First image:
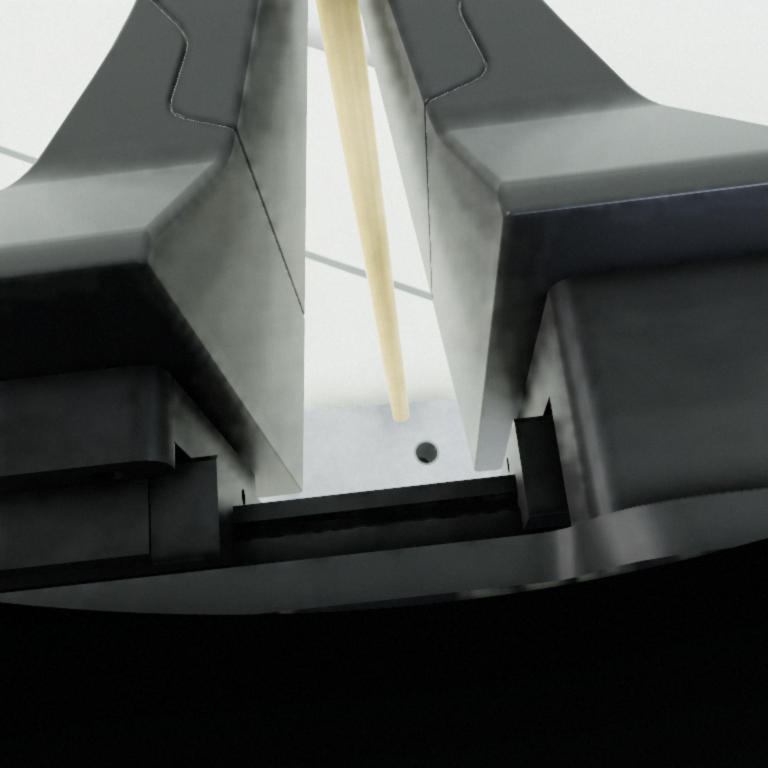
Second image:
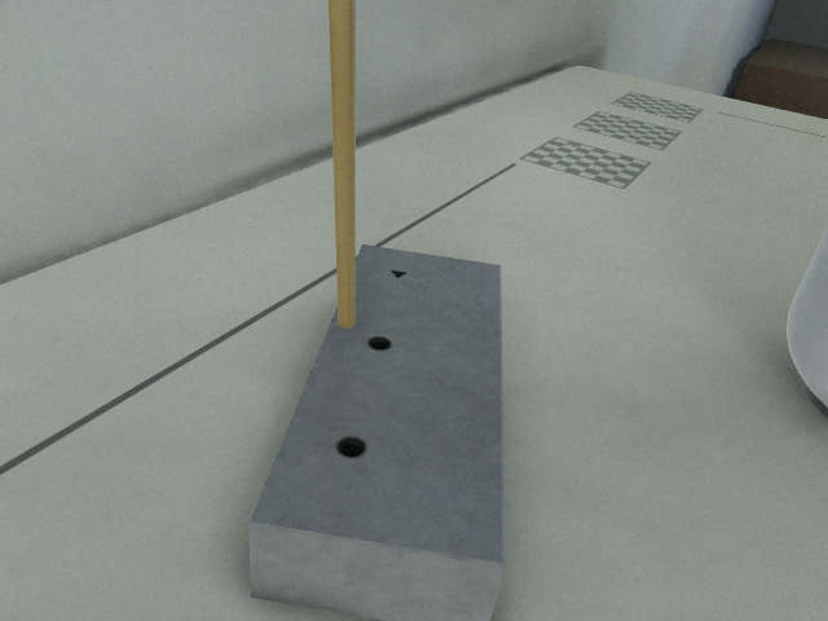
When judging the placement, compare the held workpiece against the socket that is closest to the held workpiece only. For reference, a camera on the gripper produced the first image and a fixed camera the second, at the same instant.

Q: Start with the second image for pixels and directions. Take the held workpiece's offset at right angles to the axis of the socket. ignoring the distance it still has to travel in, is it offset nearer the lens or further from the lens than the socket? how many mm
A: nearer the lens, 7 mm
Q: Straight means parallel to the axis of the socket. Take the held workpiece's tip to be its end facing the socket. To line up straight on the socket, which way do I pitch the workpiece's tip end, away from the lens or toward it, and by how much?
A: Toward the lens, 8°
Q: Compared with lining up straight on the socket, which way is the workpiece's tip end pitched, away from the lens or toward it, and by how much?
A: Away from the lens, 8°
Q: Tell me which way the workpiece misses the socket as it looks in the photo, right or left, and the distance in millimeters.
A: Left, 10 millimeters
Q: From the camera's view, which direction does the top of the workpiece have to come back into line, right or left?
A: Right
